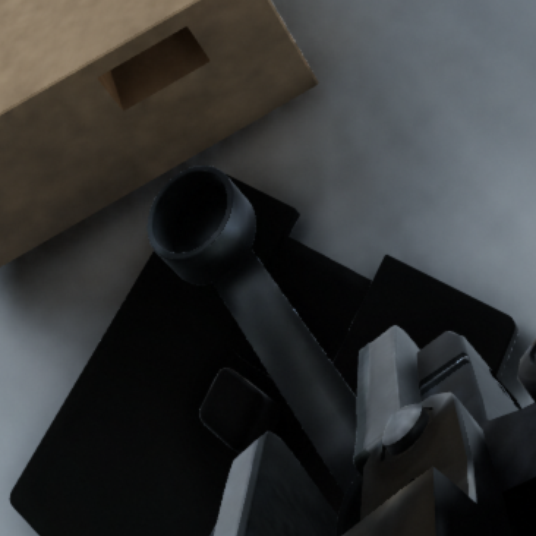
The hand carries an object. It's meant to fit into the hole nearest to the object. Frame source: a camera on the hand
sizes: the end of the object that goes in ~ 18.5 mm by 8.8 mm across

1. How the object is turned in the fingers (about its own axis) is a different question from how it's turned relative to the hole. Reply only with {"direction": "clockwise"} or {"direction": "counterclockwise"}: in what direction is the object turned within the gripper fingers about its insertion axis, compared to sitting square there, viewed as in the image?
{"direction": "clockwise"}
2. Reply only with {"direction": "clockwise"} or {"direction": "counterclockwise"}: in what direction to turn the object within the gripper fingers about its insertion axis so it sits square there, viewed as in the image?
{"direction": "counterclockwise"}
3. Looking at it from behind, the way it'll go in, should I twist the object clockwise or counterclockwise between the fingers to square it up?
counterclockwise
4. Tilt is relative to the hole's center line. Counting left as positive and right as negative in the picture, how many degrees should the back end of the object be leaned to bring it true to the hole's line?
11°
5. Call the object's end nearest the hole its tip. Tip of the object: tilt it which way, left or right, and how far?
11° to the right
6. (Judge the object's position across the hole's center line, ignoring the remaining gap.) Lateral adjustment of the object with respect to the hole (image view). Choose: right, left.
Right
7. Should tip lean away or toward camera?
toward
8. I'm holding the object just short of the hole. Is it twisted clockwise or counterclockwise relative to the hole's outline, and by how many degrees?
Counterclockwise, 4 degrees.
